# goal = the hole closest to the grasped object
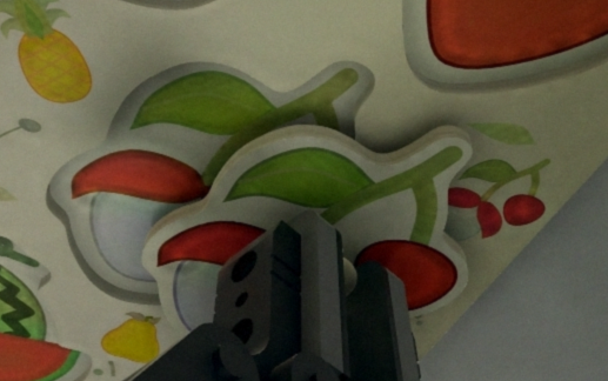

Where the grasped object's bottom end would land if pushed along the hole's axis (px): (306, 227)
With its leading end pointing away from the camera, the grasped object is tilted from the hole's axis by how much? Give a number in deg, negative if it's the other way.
0
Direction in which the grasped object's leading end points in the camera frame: [0.04, -0.68, 0.73]
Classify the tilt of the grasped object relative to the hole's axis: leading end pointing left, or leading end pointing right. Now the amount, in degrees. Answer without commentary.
1° right
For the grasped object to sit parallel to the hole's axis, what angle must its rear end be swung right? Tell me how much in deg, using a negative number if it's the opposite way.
1
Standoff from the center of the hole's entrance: 4 mm
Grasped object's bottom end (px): (306, 241)
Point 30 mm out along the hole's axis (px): (204, 303)
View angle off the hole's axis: 40°
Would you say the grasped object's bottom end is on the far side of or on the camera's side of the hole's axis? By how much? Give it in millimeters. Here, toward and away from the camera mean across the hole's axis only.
9 mm to the far side
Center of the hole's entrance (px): (215, 192)
